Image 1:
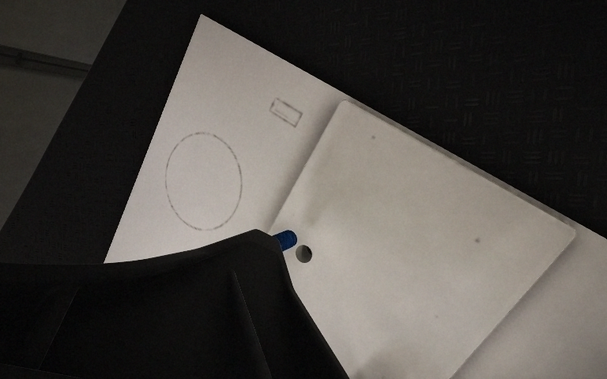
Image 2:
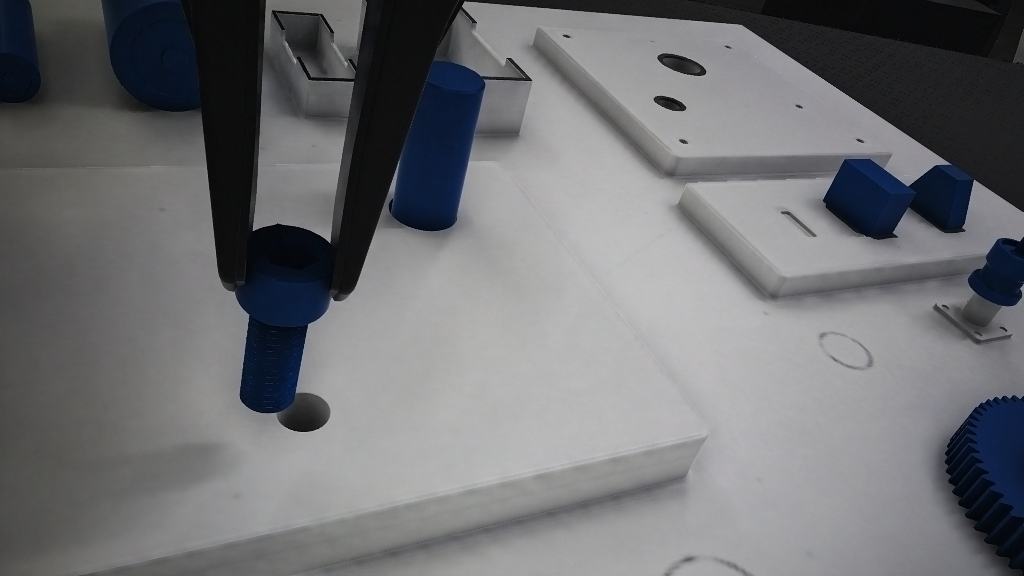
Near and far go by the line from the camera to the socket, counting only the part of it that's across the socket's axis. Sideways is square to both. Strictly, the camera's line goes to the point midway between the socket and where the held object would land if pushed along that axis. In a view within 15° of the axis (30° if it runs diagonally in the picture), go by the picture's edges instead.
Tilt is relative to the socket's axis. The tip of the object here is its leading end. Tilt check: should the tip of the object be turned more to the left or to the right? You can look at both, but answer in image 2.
right

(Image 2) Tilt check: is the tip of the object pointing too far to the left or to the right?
left

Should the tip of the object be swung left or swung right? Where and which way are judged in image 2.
It should be swung right.

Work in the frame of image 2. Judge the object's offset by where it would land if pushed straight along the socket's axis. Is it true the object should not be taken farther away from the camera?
No

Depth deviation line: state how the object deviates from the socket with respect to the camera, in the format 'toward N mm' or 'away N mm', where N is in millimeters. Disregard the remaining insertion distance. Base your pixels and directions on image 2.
toward 8.6 mm

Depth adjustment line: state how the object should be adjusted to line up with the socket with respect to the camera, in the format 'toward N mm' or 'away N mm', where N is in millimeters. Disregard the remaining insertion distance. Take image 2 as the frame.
away 8.6 mm

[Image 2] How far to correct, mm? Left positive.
-5.9 mm

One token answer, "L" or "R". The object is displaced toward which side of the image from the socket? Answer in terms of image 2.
L
